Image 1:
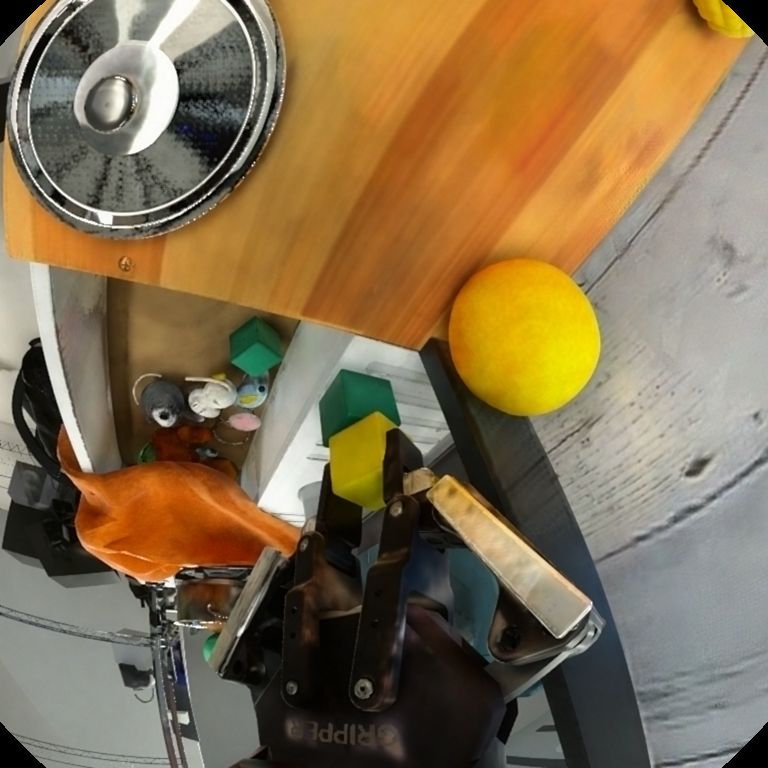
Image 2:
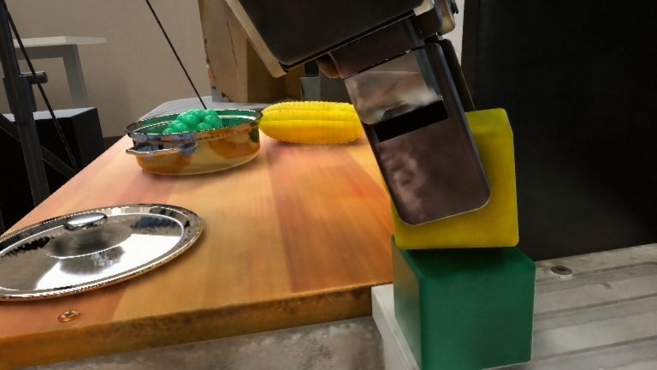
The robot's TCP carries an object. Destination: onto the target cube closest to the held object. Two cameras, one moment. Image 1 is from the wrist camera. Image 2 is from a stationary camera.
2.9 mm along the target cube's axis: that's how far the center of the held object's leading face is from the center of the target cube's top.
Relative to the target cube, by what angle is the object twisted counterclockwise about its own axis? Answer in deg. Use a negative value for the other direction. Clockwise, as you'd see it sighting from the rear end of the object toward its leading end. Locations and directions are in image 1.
-24.2

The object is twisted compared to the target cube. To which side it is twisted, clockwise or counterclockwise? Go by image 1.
Clockwise

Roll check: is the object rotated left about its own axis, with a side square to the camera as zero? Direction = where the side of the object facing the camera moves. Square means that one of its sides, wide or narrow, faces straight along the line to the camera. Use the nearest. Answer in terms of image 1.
yes

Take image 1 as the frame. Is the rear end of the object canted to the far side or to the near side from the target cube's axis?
near side

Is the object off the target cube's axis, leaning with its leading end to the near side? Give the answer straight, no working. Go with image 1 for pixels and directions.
no

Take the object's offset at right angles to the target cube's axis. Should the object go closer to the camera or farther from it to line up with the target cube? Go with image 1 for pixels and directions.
Farther

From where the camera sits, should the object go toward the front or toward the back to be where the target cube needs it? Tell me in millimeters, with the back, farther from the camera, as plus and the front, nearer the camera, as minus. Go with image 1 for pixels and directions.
+2.8 mm

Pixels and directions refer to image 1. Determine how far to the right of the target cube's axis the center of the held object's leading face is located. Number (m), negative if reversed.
+0.0042

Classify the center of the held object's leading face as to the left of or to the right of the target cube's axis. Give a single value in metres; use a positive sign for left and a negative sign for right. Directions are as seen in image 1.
-0.0042

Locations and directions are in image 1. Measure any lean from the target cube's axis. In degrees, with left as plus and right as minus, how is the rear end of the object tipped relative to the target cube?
+3.5°

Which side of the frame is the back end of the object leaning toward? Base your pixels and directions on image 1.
Left
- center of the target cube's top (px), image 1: (362, 437)
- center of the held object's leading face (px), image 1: (371, 437)
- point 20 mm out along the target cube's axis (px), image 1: (369, 474)
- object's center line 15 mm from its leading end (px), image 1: (375, 464)
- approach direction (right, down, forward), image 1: [-0.20, -0.75, 0.62]
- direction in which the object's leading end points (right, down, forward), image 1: [-0.14, -0.71, 0.69]
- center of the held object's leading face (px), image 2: (457, 227)
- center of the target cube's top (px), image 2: (457, 244)
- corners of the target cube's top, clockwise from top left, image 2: (390, 229), (485, 219), (539, 262), (421, 277)
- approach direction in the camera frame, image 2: [0.06, 0.95, 0.30]
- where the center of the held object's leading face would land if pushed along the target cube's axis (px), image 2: (457, 237)
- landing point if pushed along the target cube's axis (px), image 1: (370, 432)
